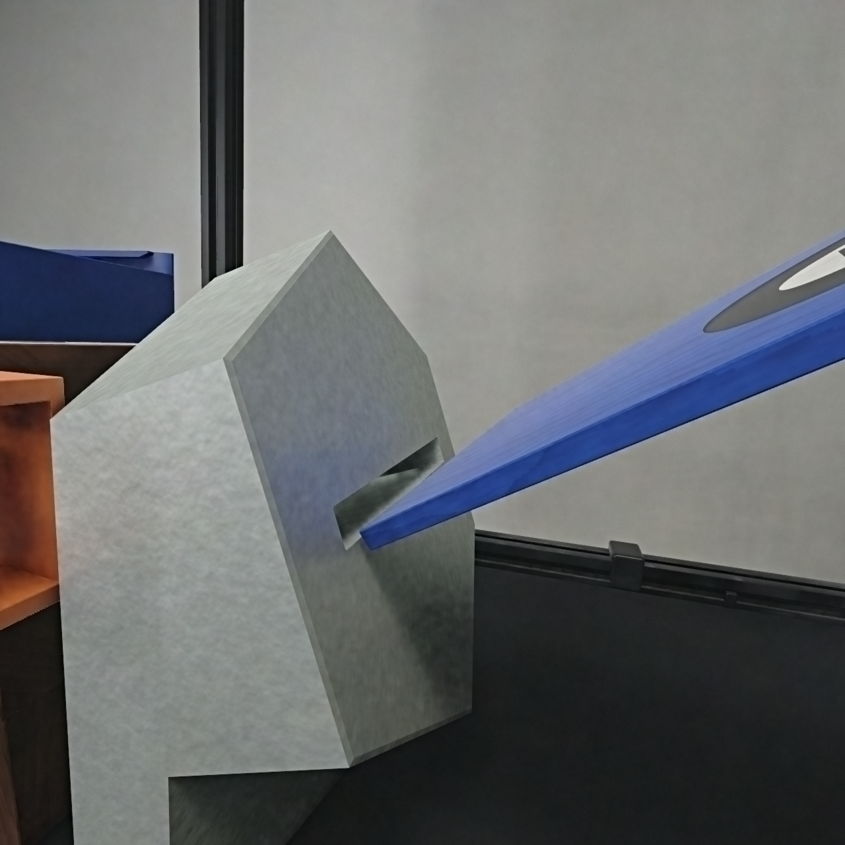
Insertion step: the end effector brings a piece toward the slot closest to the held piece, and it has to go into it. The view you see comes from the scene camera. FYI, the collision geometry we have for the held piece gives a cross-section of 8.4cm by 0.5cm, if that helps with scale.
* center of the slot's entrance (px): (404, 477)
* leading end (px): (459, 463)
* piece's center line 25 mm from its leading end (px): (530, 428)
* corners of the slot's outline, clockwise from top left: (332, 507), (437, 437), (444, 461), (345, 551)
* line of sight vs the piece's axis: 52°
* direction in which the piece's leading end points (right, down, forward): [-0.66, 0.40, 0.64]
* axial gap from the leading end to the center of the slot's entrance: 17 mm
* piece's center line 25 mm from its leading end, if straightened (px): (548, 442)

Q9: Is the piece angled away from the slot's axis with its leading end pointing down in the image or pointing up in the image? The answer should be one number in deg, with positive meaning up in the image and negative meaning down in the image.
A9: -10

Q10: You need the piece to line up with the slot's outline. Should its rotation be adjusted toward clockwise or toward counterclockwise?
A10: It should be adjusted toward clockwise.

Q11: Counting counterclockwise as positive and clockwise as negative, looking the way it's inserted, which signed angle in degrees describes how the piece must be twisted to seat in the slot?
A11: -5°

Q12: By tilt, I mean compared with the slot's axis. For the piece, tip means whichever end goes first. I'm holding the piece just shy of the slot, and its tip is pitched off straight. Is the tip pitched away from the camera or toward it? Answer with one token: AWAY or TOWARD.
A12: AWAY

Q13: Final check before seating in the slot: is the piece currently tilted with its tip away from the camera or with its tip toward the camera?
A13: It is tilted with its tip 25° away from the camera.
